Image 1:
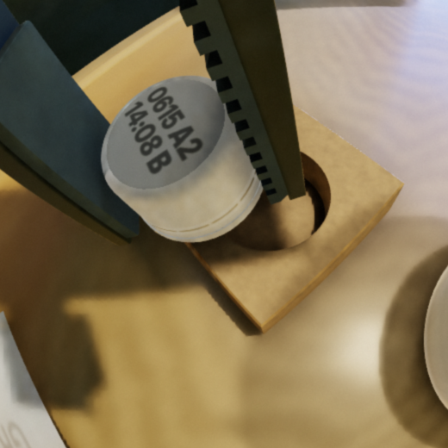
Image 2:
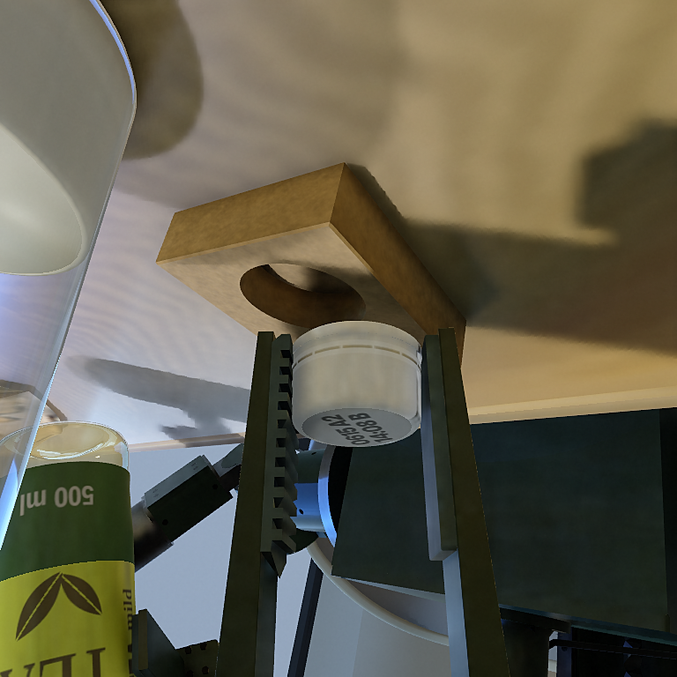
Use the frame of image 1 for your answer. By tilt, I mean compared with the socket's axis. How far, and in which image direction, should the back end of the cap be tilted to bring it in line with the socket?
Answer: 11° to the right
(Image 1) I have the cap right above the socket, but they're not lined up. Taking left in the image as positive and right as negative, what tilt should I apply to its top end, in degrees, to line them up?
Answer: -11°
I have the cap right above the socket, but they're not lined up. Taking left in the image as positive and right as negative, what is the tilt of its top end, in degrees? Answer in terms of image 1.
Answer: 11°
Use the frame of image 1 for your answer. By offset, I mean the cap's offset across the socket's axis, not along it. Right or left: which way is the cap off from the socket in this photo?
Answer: It's off to the left.
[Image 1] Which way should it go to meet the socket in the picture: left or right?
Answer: Right
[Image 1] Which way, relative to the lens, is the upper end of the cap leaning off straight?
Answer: Toward the lens
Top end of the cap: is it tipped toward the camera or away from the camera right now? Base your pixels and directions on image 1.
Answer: toward
